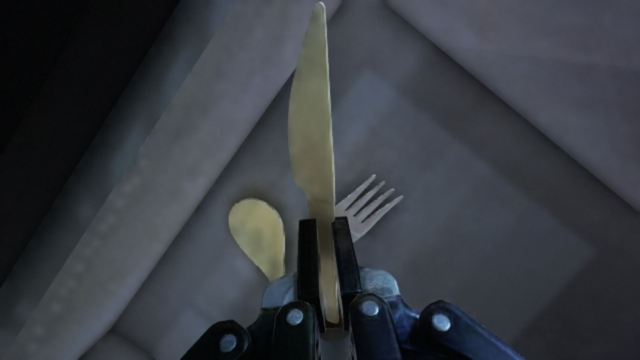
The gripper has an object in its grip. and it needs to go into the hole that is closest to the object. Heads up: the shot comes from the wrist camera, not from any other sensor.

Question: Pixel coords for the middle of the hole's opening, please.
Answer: (332, 322)

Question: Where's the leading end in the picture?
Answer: (332, 320)

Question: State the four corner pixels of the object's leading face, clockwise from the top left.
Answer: (327, 316), (339, 320), (338, 324), (325, 320)

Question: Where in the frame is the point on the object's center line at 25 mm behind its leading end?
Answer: (330, 292)

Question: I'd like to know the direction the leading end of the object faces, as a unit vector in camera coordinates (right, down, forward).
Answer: [0.07, 0.81, 0.59]

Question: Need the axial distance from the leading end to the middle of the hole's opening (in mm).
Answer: 2.1

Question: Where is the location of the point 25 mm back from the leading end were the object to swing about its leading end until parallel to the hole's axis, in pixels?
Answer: (330, 292)

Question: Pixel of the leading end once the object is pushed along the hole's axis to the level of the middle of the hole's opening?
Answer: (332, 322)

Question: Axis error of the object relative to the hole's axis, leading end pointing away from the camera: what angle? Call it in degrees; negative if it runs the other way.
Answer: 1

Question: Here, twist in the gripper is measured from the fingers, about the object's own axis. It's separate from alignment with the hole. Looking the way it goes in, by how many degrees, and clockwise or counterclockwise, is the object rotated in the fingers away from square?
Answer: It's rotated 23° clockwise away from square.

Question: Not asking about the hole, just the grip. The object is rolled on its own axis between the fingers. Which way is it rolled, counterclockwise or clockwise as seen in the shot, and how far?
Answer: Clockwise, 23°

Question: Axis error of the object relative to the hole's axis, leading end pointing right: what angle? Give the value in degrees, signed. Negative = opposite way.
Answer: 1

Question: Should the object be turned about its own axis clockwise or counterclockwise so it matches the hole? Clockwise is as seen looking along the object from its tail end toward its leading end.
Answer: counterclockwise

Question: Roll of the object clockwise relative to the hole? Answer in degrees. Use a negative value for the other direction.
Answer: 19
